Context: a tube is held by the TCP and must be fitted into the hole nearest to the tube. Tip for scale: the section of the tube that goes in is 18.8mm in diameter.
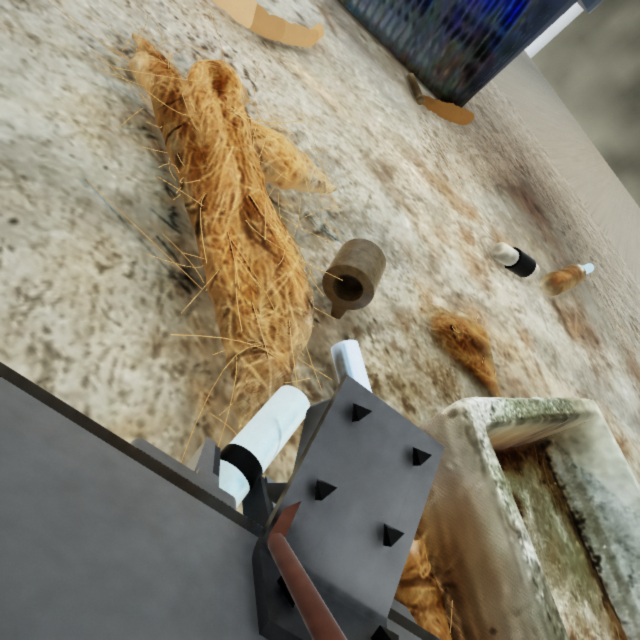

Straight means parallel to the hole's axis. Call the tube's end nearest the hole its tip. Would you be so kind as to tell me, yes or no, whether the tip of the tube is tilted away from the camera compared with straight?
Yes

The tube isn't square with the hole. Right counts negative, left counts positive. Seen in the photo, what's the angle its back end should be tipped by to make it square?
-10°

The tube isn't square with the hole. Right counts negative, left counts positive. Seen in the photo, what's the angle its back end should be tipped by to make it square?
-10°

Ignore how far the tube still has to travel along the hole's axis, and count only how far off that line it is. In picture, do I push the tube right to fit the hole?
No

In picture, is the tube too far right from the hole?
Yes

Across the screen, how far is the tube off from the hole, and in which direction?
1.8 mm to the right
